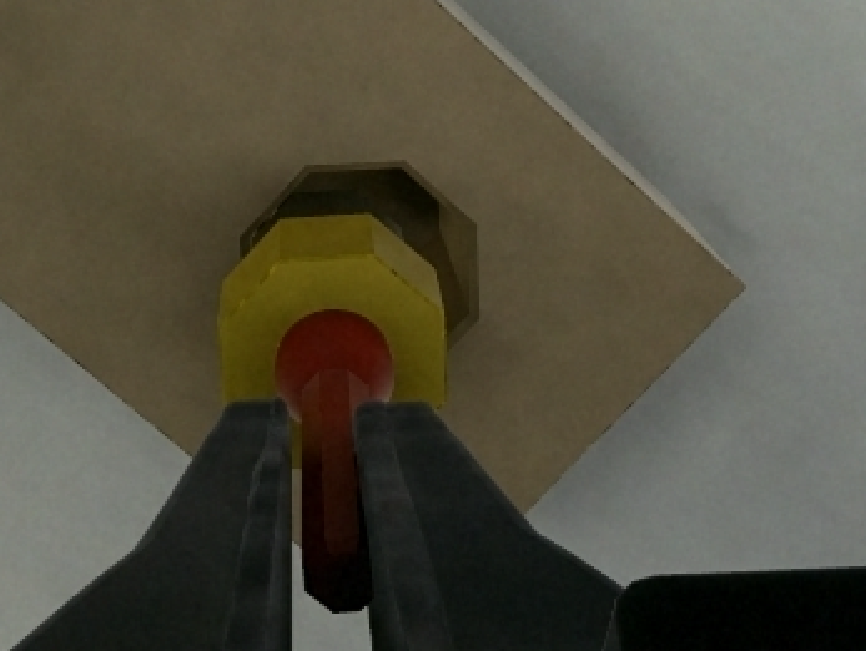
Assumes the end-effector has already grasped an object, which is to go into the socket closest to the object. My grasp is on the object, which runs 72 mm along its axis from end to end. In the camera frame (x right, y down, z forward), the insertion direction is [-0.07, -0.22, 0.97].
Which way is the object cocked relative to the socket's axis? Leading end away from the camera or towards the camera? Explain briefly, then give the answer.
If it were straight, the object would be seen about 15° from end-on
It's seen about 19° from end-on
Its rear end leans 19 - 15 = 4° away from the camera, so its leading end points towards the camera
So: towards
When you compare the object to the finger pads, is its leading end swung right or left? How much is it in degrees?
0°
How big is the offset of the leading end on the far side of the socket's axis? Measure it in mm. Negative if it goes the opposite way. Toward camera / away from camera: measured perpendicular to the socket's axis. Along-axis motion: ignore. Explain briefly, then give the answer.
Leading end at [328, 260], socket at [360, 278]
Gap along the axis ≈ 2.3 mm
Pushed straight in, it lands at [327, 255]
Its miss has a component of 27.5 px towards the camera
Scale that way ≈ 8.79 px/mm
Offset = 27.5 / 8.79 = 3.1 mm
So: -3.1
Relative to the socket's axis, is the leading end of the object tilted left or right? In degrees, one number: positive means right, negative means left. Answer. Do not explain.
1
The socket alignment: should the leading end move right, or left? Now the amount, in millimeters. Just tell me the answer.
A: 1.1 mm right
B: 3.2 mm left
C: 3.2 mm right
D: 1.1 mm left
C
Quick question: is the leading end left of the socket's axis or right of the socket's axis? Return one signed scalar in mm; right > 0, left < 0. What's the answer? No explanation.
-3.2
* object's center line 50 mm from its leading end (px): [338, 455]
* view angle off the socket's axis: 16°
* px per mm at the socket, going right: 9.1
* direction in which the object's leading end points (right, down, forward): [-0.05, -0.28, 0.96]
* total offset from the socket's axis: 4.5 mm
